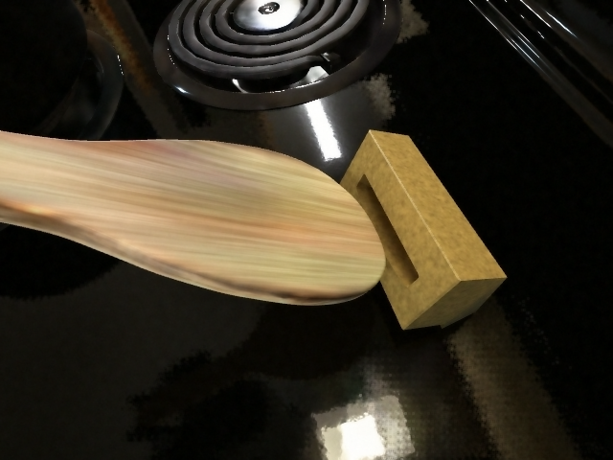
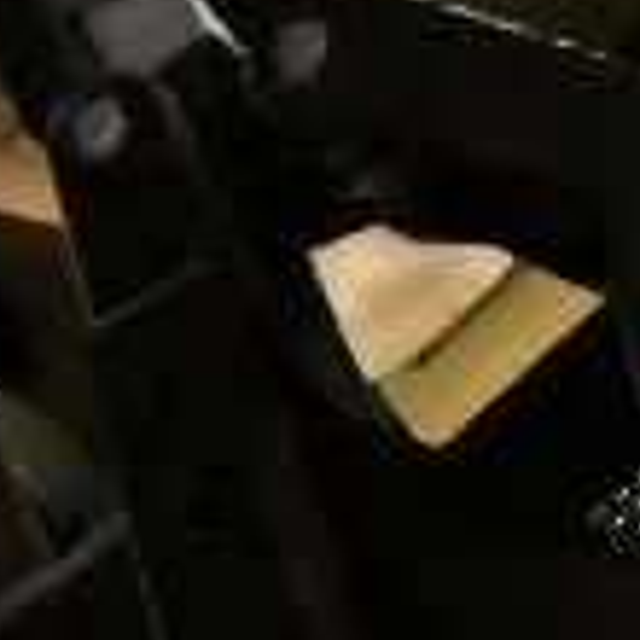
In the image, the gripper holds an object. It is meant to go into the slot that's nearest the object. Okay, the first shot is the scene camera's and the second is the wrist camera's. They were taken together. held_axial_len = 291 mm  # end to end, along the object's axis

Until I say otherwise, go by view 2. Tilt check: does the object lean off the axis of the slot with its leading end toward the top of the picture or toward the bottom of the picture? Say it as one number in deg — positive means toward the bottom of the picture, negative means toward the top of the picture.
-9
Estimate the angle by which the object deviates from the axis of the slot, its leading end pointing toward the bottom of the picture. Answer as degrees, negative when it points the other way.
-9
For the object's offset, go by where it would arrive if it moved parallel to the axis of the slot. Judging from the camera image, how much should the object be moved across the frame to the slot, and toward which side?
2.8 mm toward the right
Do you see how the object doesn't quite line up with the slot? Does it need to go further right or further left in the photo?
It needs to go further right.
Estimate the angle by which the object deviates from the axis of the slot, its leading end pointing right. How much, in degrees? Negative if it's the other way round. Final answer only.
-7
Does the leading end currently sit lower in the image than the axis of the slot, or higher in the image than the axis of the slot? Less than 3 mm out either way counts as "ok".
Lower
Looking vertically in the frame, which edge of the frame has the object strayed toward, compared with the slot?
The bottom edge
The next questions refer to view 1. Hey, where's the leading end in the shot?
x=373, y=235
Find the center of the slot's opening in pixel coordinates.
x=382, y=228
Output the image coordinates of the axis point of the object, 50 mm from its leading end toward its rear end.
x=252, y=212
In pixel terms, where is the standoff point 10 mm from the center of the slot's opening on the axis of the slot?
x=360, y=228
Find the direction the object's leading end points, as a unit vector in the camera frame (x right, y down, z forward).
[0.82, 0.14, 0.56]
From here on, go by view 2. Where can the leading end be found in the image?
x=452, y=312
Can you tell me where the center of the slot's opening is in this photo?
x=469, y=301
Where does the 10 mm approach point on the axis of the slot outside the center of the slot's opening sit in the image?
x=458, y=292
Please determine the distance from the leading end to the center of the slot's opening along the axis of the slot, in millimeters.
7.5 mm
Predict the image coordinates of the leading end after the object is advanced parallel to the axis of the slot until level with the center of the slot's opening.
x=460, y=318
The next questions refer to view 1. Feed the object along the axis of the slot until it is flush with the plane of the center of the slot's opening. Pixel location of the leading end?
x=389, y=235
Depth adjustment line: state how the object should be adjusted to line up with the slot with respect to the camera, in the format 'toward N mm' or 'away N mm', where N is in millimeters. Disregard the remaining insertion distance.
away 4.9 mm
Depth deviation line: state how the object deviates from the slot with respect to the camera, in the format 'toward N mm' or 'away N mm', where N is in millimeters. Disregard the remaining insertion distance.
toward 4.9 mm
